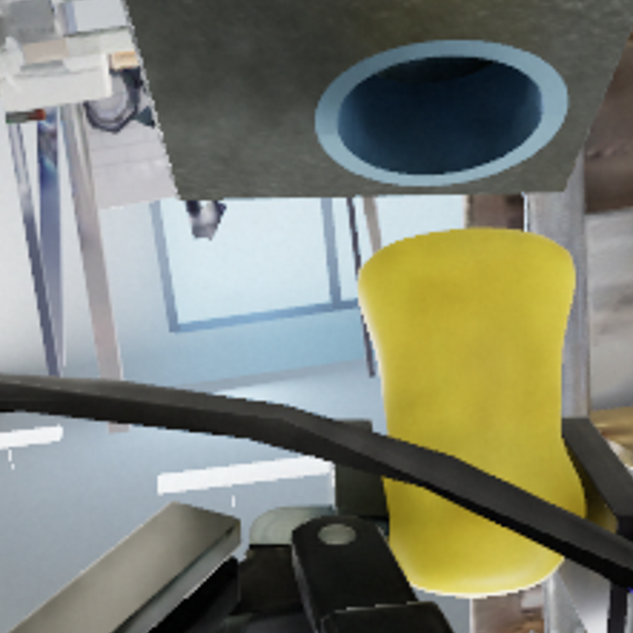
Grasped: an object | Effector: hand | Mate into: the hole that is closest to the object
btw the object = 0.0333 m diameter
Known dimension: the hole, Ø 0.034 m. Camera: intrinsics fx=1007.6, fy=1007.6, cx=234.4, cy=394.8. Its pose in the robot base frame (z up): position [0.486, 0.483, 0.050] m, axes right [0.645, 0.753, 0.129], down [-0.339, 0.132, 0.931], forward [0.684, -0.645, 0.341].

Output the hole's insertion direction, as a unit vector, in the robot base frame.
[0.56, -0.32, -0.76]
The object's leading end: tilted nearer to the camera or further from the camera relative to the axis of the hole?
Nearer
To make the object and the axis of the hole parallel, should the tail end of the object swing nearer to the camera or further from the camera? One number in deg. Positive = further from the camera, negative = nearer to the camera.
-7
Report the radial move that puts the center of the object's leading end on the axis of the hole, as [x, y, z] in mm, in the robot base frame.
[-1.5, -2.2, -0.2]
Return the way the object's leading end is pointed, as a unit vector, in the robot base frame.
[0.48, -0.26, -0.84]
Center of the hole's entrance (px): (437, 120)
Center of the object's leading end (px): (461, 262)
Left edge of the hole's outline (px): (335, 131)
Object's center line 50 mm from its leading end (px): (477, 583)
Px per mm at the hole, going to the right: 6.1
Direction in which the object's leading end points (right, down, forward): [0.00, -0.98, 0.21]
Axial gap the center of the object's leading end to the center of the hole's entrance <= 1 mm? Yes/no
No
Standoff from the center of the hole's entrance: 26.6 mm
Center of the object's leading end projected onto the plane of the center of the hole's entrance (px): (454, 119)
